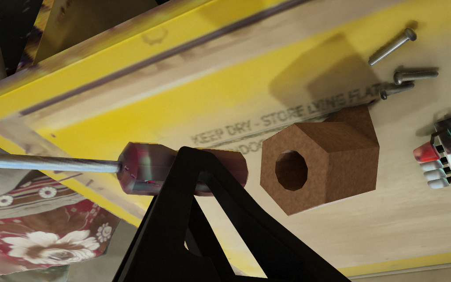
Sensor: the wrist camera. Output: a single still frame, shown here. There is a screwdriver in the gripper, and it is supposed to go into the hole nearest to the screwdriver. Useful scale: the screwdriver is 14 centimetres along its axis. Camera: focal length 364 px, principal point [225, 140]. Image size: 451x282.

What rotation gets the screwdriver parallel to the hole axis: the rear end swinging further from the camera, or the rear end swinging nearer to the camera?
nearer

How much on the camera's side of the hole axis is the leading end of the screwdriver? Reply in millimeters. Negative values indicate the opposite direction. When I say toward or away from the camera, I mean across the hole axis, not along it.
-1

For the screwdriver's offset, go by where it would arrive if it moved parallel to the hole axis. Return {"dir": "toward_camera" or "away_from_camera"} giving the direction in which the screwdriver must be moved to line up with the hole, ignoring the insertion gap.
{"dir": "toward_camera"}

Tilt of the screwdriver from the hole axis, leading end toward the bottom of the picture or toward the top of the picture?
down

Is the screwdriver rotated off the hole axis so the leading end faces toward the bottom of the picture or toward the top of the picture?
down

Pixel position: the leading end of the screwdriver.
[240, 173]

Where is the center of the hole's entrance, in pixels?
[290, 170]

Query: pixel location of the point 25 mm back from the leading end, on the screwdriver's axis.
[193, 171]

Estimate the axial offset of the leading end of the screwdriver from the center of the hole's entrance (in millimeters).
34

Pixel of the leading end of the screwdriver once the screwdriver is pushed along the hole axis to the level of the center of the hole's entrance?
[288, 166]

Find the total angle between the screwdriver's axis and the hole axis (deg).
11
